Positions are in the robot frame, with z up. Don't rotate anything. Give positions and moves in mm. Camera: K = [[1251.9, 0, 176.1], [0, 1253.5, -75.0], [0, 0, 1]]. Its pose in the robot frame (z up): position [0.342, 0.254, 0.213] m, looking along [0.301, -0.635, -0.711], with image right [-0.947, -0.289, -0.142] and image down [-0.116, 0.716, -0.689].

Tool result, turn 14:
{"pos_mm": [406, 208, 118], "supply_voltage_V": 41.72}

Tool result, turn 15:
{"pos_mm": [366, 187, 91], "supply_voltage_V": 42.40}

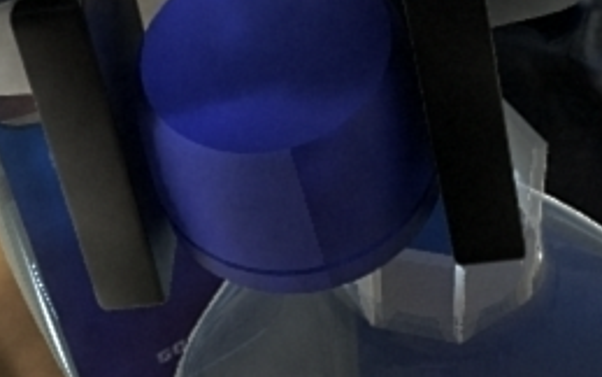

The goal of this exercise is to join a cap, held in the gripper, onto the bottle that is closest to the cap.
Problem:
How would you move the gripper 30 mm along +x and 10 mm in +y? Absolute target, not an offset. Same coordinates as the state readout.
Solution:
[396, 197, 91]
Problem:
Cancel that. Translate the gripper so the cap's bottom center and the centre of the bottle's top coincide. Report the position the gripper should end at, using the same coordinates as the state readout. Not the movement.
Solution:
[353, 181, 87]
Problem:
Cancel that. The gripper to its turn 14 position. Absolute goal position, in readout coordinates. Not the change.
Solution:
[406, 208, 118]
